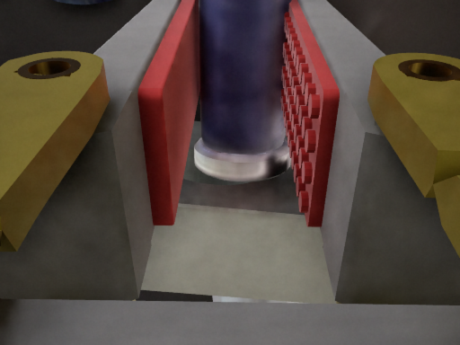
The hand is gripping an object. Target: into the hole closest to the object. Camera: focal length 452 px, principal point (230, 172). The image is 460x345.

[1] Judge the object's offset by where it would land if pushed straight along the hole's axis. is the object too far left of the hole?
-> no
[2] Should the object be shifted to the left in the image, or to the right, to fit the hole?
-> It should be shifted to the left.
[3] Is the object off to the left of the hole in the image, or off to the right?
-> It's off to the right.
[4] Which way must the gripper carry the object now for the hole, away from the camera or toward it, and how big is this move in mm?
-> Away from the camera, 11.5 mm.
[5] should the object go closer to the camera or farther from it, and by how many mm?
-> farther from the camera, 11.5 mm
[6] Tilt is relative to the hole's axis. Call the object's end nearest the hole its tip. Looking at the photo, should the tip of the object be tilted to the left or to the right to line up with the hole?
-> To the left.
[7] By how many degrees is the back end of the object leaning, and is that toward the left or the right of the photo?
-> 7°, toward the left.
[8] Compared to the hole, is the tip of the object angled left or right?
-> Right.
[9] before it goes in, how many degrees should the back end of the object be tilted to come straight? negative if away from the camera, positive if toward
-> -3°
